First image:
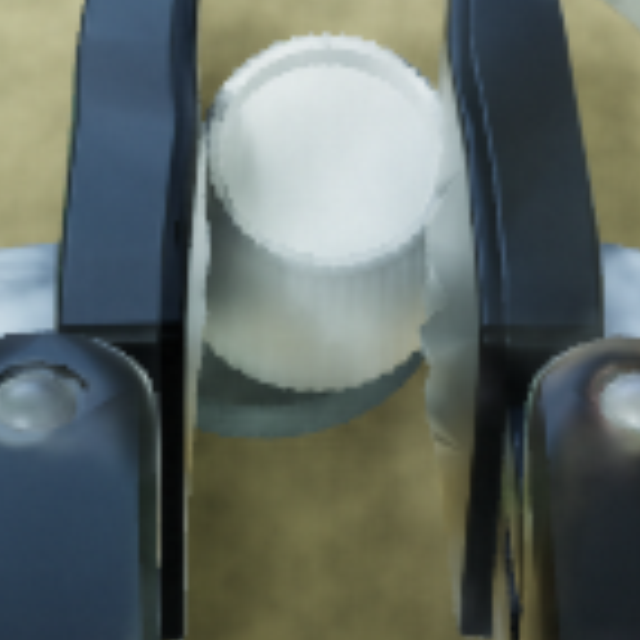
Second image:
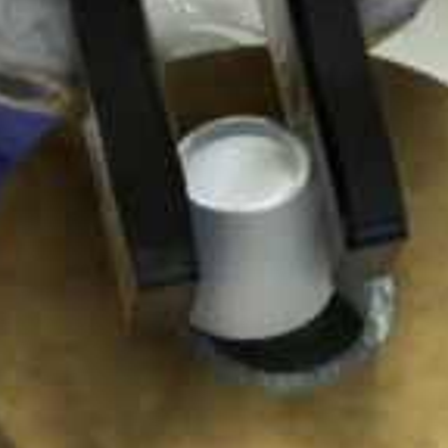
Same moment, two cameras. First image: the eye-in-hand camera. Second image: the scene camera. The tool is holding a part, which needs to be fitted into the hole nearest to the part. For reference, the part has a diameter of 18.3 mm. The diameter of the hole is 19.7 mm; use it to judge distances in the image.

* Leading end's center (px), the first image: (315, 260)
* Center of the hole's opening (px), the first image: (263, 278)
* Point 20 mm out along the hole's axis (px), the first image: (272, 98)
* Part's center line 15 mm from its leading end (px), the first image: (324, 176)
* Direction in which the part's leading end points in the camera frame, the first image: [-0.08, 0.45, 0.89]
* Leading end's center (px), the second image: (251, 283)
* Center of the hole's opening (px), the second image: (282, 297)
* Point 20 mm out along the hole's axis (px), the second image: (283, 197)
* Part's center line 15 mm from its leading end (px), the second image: (243, 183)
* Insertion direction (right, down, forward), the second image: [-0.10, 0.53, 0.84]
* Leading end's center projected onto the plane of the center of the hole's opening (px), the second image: (252, 298)
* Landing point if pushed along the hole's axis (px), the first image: (313, 287)

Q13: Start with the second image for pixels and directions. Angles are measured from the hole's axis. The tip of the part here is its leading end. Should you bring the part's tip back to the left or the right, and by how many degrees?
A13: The left, 3°

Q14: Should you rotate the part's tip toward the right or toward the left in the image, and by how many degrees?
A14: Toward the left, 3°

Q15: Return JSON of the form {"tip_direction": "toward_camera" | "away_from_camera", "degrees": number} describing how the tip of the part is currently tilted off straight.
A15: {"tip_direction": "toward_camera", "degrees": 13}

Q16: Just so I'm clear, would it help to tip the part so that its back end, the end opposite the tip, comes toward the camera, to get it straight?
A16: Yes

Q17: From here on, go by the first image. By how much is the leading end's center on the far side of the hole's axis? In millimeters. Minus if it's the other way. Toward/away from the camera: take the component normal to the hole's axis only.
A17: -0.4
